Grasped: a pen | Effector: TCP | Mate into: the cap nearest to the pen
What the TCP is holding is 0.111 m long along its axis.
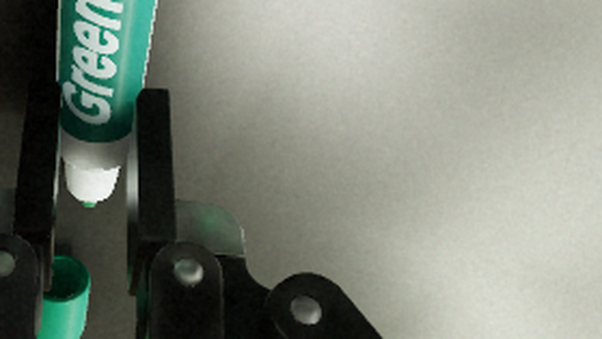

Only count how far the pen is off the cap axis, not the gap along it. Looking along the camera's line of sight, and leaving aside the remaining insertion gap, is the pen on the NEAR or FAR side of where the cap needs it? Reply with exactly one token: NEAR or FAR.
FAR

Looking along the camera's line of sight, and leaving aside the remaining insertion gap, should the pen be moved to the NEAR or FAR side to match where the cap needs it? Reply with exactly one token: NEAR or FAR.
NEAR

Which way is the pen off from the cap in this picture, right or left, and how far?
Right, 6 mm

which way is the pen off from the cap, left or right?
right

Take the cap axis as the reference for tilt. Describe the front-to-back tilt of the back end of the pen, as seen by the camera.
Leaning toward the camera
